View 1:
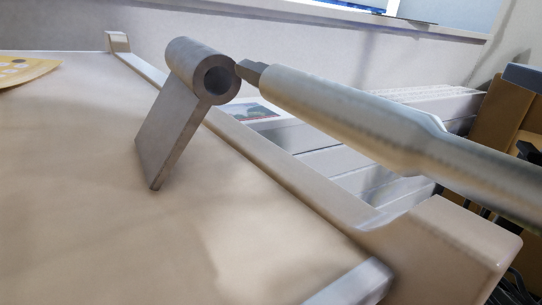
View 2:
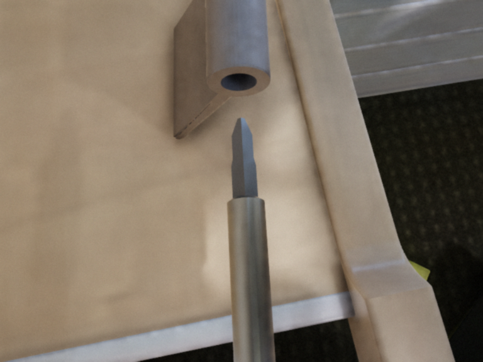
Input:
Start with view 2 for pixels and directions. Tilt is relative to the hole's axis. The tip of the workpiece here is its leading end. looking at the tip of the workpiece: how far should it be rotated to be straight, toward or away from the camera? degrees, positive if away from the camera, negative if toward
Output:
-2°
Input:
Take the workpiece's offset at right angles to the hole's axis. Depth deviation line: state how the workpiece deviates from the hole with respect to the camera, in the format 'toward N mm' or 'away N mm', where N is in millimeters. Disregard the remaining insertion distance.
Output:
toward 7.8 mm
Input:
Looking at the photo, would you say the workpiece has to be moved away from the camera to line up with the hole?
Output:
Yes
